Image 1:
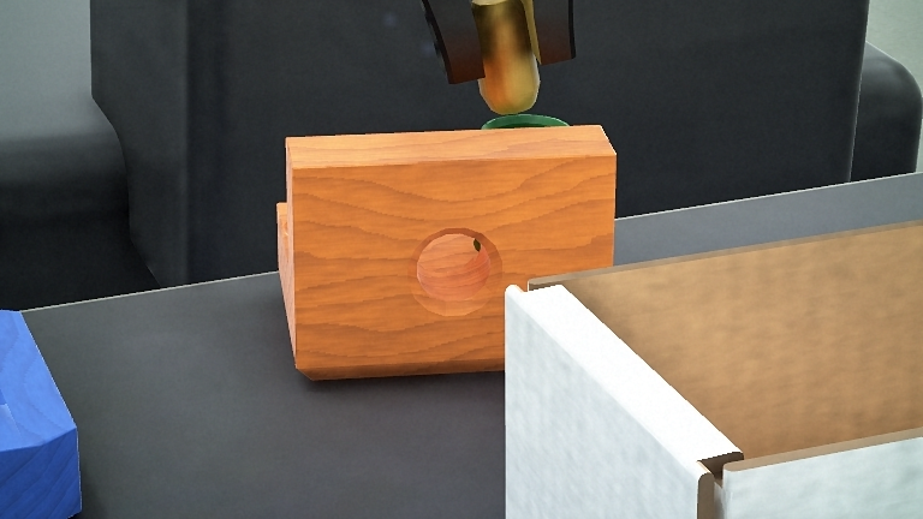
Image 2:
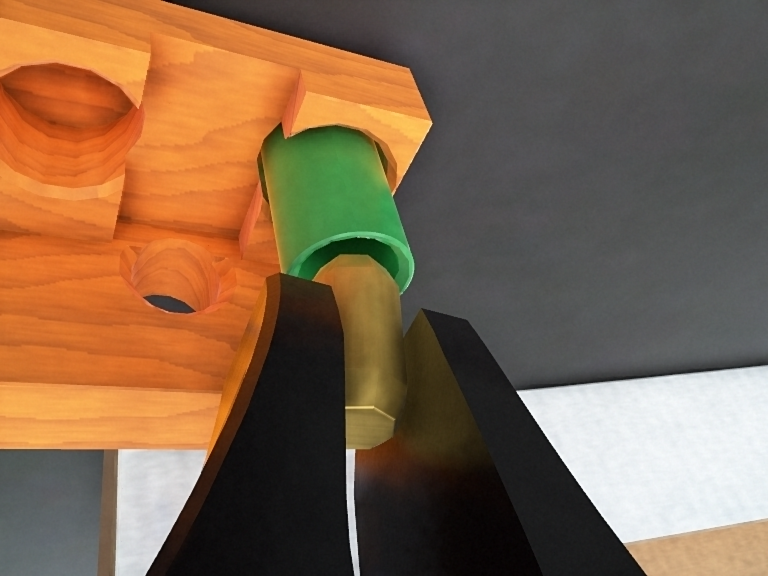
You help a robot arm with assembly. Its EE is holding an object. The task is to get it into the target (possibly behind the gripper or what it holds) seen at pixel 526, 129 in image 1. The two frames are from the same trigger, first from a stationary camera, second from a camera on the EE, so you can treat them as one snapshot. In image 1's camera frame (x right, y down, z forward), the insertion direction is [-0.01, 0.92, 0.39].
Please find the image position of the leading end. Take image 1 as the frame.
[513, 107]
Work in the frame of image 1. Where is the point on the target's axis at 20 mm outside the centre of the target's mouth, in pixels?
[528, 31]
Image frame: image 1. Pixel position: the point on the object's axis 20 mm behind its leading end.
[495, 11]
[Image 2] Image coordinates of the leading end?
[352, 276]
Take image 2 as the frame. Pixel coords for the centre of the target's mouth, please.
[350, 280]
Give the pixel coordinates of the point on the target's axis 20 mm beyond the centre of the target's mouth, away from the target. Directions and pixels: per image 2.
[381, 406]
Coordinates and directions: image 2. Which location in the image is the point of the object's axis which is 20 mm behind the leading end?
[355, 406]
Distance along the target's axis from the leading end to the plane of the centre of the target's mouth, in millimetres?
3 mm
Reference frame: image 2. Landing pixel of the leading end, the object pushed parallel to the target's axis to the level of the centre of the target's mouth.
[348, 257]
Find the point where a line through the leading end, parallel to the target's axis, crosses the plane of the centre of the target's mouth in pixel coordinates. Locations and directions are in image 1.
[513, 122]
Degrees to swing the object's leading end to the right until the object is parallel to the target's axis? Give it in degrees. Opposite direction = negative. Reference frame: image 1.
-11
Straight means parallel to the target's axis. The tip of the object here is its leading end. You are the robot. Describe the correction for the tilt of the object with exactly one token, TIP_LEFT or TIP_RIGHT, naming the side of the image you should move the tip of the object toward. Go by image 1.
TIP_LEFT
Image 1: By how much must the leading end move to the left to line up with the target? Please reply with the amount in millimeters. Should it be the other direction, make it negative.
-3
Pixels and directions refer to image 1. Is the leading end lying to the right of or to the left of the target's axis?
Left
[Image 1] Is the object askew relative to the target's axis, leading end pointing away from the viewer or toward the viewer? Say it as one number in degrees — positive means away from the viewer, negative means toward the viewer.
1
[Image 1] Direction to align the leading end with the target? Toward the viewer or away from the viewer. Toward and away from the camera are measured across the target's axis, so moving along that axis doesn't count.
Toward
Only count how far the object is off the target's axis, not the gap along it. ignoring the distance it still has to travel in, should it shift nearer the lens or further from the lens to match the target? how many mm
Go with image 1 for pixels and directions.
nearer the lens, 4 mm
